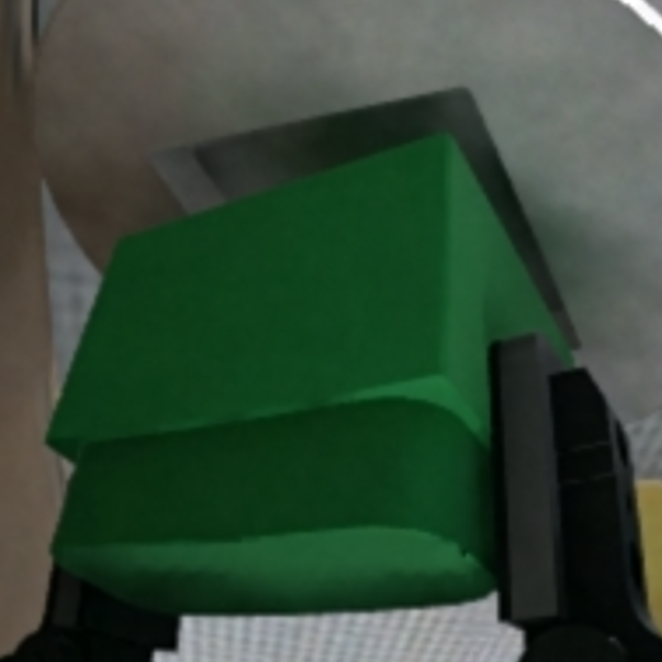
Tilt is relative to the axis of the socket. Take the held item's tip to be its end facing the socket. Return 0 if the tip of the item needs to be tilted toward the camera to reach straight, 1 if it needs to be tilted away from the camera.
0
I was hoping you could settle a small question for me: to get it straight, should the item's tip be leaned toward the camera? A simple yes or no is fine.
Yes
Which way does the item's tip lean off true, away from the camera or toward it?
Away
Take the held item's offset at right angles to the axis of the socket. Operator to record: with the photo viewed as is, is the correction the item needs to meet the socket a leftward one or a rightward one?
Leftward
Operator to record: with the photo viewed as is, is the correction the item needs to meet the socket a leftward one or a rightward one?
Leftward
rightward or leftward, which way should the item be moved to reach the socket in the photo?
leftward
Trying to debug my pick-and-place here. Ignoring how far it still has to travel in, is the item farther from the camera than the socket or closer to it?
Farther
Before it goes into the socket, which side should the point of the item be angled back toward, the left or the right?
It should be angled back toward the right.
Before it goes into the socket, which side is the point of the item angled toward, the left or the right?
It's angled toward the left.
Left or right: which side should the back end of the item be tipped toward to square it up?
Left
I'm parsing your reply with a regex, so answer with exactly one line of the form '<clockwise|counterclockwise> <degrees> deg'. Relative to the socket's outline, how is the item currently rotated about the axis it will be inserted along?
counterclockwise 2 deg
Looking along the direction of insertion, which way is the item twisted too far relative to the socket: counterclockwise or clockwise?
counterclockwise
